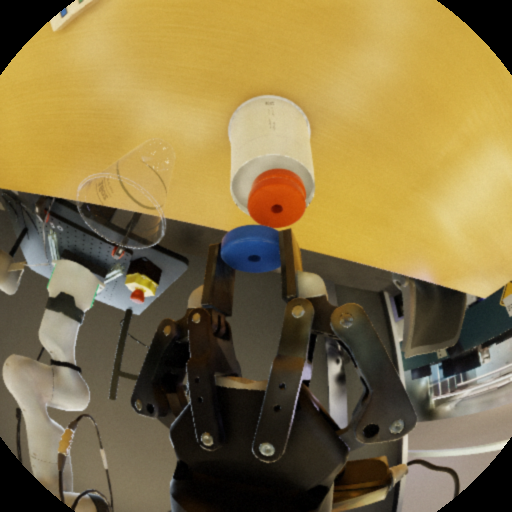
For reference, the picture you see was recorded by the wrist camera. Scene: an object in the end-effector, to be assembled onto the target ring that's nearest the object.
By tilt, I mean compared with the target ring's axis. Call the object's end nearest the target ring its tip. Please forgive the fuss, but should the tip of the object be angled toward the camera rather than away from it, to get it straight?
No
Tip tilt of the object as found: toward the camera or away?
As found, the tip is tilted 5° toward the camera.
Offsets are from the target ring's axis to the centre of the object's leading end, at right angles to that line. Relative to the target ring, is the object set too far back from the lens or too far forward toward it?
Too far back from the lens, 3.4 mm.
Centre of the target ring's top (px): [276, 209]
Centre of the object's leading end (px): [254, 243]
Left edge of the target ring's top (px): [247, 209]
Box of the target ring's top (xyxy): [248, 186, 305, 228]
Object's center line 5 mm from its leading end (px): [254, 251]
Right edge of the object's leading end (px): [287, 243]
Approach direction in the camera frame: [0.02, -0.82, 0.58]
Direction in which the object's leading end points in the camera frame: [0.02, -0.86, 0.51]
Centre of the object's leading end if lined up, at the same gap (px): [278, 239]
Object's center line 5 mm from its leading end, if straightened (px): [254, 250]
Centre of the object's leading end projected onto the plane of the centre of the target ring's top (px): [255, 213]
